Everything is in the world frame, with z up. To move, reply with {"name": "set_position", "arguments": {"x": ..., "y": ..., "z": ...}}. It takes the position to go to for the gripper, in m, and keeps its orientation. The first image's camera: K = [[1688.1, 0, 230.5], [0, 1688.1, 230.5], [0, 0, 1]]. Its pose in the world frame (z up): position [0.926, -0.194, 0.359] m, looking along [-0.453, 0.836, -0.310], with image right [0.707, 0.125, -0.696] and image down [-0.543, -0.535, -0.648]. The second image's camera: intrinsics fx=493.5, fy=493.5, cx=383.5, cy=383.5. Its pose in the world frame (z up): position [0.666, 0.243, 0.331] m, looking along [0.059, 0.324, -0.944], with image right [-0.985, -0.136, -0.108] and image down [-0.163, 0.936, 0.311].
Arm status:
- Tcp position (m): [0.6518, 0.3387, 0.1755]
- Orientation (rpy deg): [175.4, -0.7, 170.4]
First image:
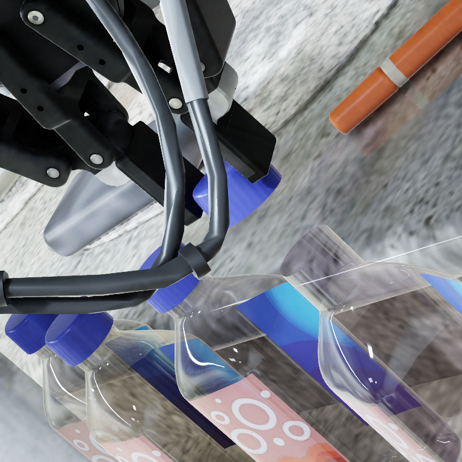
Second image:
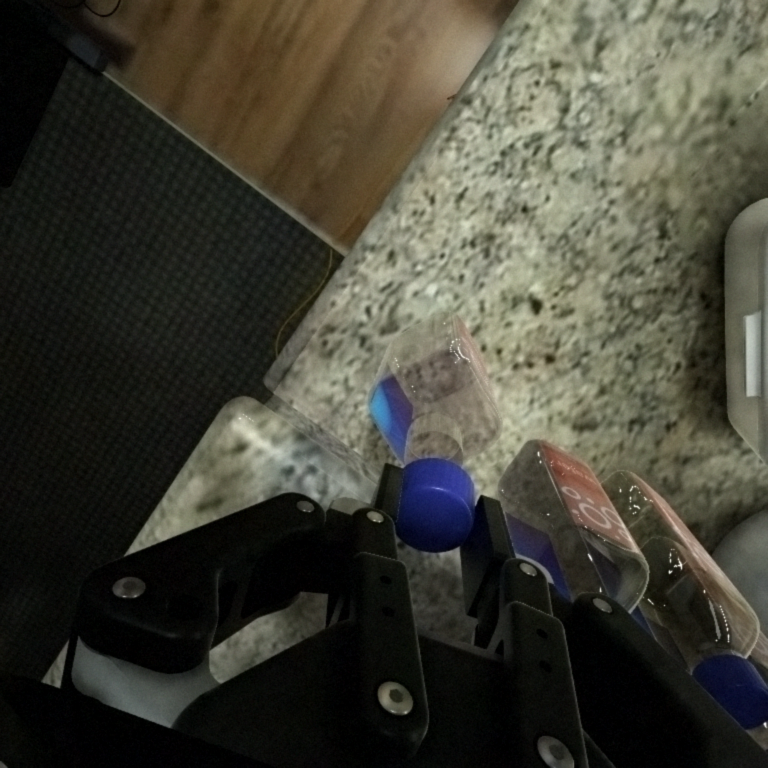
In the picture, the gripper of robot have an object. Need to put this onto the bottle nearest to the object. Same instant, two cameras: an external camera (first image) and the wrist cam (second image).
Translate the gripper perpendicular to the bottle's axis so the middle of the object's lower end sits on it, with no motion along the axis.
{"name": "set_position", "arguments": {"x": 0.6524, "y": 0.3391, "z": 0.1755}}
